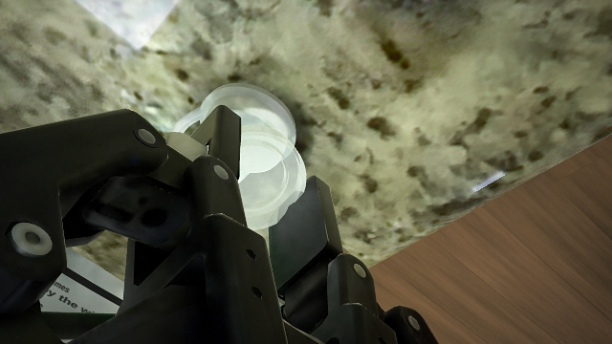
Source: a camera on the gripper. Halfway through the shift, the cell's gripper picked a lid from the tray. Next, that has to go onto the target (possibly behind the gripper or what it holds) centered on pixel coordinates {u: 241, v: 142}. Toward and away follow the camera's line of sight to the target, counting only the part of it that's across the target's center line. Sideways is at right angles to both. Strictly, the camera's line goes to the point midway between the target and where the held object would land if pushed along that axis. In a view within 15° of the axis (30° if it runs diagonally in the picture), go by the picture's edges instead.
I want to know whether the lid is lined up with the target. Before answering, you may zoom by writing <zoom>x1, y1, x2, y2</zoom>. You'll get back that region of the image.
<zoom>170, 70, 370, 270</zoom>
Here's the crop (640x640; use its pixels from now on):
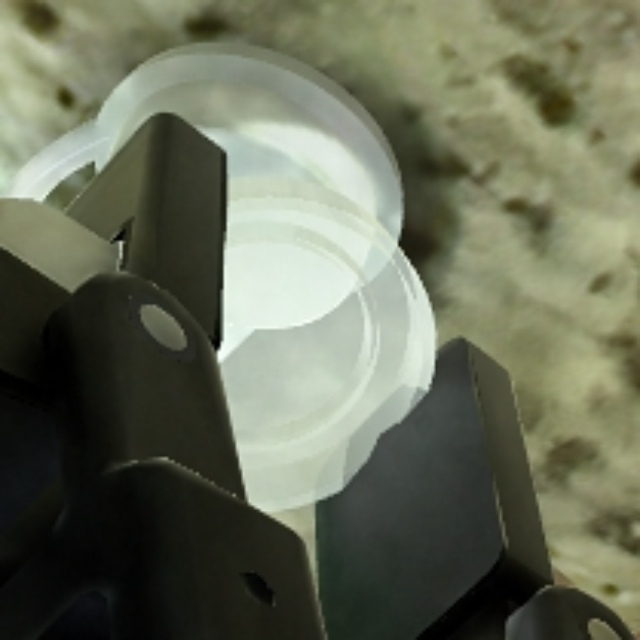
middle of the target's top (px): (228, 231)
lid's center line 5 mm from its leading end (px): (260, 350)
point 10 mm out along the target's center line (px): (200, 297)
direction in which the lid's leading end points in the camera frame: [-0.18, -0.41, 0.90]
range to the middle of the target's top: 18.7 cm
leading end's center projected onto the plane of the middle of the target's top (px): (280, 263)
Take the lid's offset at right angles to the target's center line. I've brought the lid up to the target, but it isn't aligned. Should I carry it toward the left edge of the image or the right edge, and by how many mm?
The left edge, 5.9 mm
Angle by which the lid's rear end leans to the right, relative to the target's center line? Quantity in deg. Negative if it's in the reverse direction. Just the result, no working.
13
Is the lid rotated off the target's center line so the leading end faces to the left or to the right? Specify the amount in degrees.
left, 13°
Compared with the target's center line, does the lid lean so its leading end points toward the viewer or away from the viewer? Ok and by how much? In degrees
away, 24°
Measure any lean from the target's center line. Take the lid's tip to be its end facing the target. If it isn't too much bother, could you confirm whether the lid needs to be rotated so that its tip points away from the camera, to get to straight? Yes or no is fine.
No
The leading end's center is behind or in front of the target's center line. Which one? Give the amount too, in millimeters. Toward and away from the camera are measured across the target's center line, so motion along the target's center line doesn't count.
behind, 1.3 mm
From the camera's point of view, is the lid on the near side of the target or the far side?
The far side.
